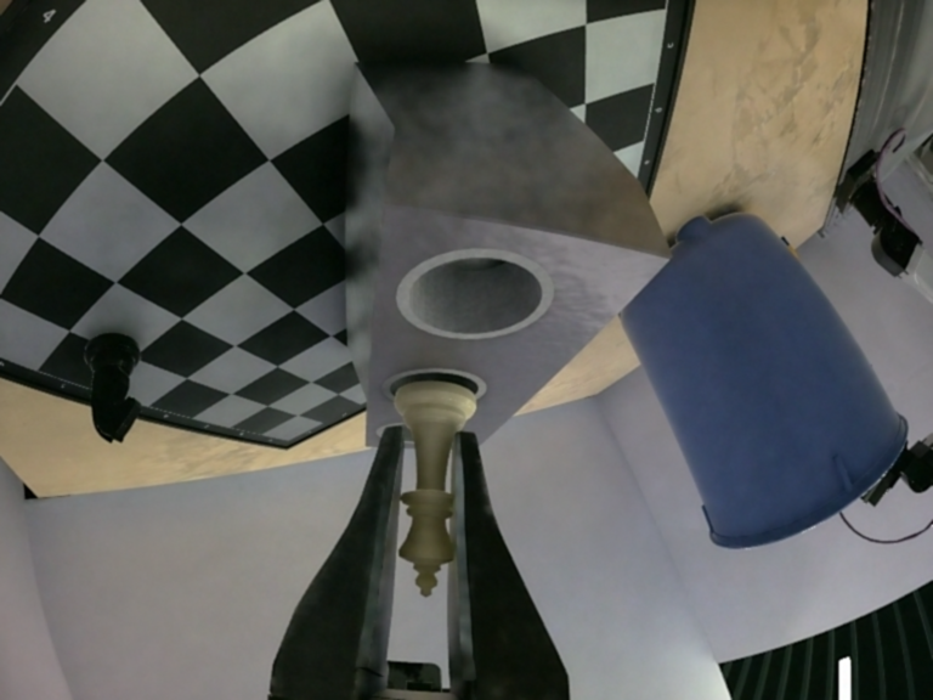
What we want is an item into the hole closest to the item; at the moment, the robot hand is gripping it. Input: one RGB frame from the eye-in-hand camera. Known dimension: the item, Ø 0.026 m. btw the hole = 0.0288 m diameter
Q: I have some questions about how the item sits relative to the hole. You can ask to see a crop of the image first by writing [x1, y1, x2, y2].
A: [290, 350, 640, 700]
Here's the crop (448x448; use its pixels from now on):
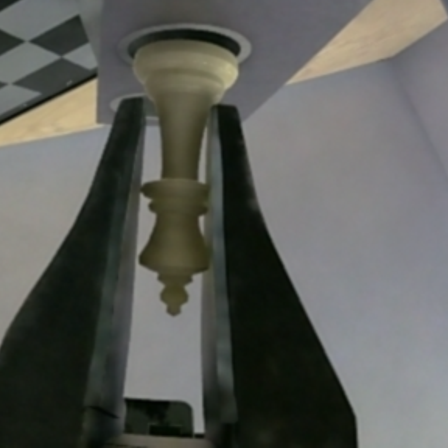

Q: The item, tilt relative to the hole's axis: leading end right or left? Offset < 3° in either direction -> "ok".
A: Right

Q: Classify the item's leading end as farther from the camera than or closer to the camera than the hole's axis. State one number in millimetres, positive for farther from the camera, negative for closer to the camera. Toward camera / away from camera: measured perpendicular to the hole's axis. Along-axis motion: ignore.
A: 0

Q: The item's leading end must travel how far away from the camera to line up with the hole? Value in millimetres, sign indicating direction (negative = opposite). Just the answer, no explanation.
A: 0

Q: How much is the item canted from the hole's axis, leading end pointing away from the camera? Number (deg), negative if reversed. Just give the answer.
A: 2

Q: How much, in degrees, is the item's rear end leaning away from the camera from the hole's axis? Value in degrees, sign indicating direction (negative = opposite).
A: -2
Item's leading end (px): (186, 61)
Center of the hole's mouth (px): (184, 51)
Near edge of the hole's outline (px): (183, 28)
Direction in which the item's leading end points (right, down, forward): [0.02, -0.87, 0.49]
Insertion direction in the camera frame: [-0.04, -0.89, 0.46]
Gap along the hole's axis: 3 mm
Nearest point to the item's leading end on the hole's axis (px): (184, 61)
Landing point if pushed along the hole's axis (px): (185, 51)
